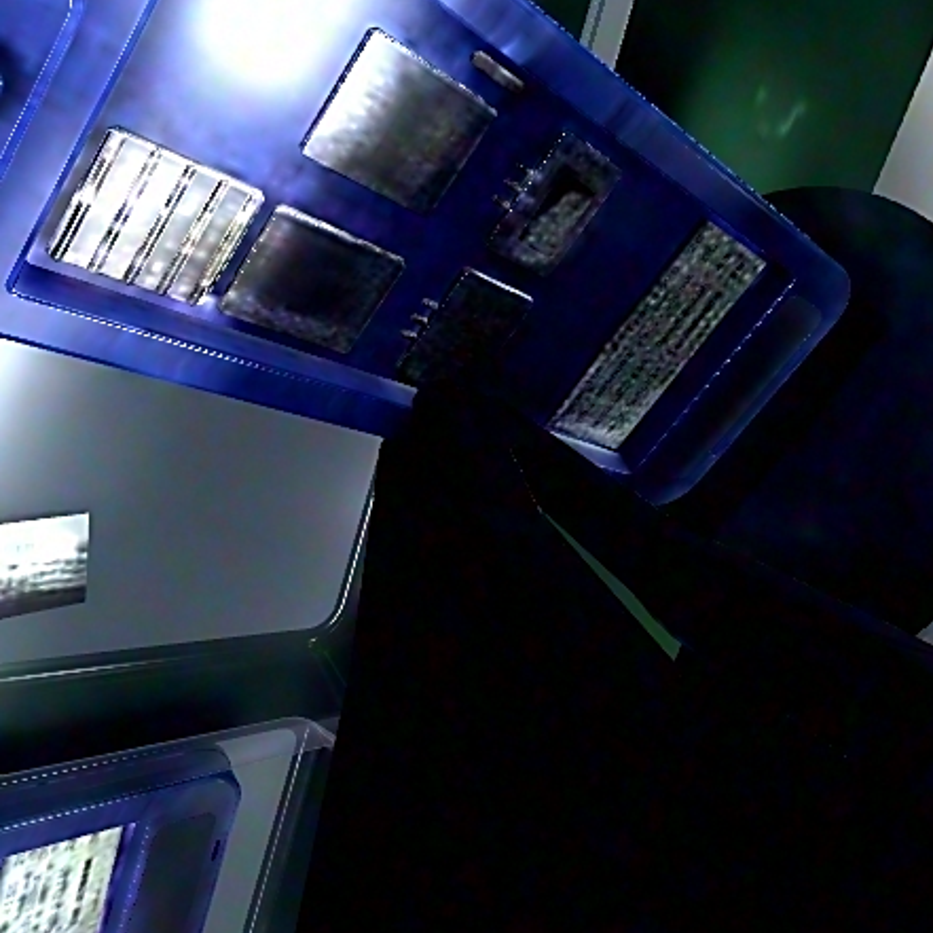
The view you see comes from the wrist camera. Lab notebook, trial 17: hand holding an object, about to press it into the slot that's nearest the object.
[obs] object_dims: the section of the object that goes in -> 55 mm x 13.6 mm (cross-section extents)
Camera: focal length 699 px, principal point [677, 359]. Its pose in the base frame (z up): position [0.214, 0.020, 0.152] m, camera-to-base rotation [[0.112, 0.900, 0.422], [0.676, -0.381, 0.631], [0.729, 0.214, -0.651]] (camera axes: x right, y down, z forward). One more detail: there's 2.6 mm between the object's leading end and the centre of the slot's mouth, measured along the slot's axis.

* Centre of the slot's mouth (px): [760, 417]
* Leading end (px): [748, 385]
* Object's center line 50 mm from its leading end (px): [535, 278]
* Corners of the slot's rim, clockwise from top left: [829, 270], [892, 320], [694, 558], [651, 497]
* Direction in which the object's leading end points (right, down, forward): [0.65, 0.32, 0.69]
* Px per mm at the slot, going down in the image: 5.4
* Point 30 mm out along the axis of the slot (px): [656, 391]
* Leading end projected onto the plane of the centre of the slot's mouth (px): [755, 388]
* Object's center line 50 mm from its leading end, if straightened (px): [540, 321]

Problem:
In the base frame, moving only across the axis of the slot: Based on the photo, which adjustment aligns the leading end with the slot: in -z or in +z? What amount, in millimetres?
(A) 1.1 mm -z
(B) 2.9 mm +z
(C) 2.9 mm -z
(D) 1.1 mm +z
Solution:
B

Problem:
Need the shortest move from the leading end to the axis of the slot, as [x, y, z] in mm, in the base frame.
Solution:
[4.1, -2.8, 2.9]

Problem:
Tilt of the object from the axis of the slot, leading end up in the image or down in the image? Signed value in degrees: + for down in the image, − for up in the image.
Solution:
6.4

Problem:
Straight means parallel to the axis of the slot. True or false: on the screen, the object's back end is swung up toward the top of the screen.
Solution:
True

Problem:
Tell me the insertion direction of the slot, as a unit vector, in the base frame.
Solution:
[0.57, 0.82, 0.00]

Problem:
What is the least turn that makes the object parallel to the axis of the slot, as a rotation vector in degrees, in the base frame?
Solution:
[-4, 3, 6]

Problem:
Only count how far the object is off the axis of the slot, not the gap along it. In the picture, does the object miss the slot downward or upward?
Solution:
It misses upward in the picture.

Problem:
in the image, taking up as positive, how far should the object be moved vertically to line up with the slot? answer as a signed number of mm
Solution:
-5.0 mm

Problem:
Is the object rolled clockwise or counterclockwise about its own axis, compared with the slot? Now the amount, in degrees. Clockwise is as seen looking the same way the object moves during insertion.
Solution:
0.0°

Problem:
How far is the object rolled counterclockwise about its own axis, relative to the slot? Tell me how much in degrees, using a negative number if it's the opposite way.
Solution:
0.0

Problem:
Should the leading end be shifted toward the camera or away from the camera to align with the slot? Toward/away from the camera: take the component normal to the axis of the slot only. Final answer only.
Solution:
Toward

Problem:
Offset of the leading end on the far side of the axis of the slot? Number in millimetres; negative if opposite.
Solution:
2.8

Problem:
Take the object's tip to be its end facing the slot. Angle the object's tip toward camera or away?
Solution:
away

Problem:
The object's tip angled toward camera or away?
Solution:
toward
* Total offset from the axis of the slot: 5.8 mm
